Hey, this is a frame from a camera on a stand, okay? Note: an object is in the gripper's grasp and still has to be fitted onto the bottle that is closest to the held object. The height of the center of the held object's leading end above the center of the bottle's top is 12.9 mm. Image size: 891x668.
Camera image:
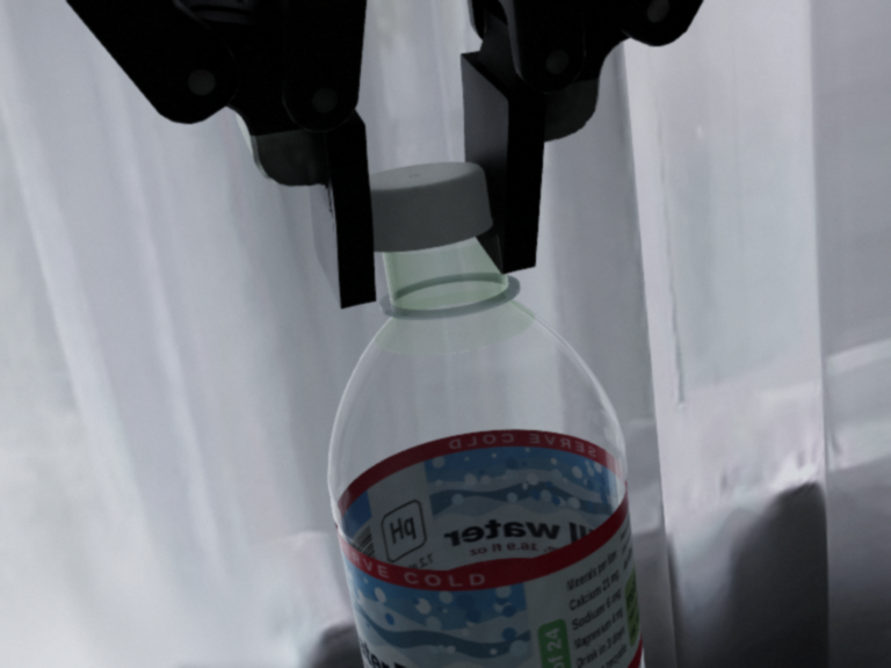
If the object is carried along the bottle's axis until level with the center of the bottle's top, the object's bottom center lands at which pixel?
(432, 295)
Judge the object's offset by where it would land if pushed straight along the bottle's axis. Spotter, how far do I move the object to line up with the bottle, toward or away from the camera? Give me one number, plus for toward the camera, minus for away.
-1 mm
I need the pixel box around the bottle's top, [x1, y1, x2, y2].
[379, 271, 519, 313]
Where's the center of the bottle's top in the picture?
(449, 290)
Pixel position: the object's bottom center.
(422, 232)
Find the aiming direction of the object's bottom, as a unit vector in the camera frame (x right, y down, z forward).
[0.14, 0.94, 0.32]
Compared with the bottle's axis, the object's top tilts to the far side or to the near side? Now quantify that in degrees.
Near side, 1 degree
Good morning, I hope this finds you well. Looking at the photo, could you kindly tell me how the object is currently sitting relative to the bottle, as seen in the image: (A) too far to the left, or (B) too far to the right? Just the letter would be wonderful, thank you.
A
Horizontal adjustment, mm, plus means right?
3 mm
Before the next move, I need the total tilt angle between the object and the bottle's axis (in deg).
1 degree
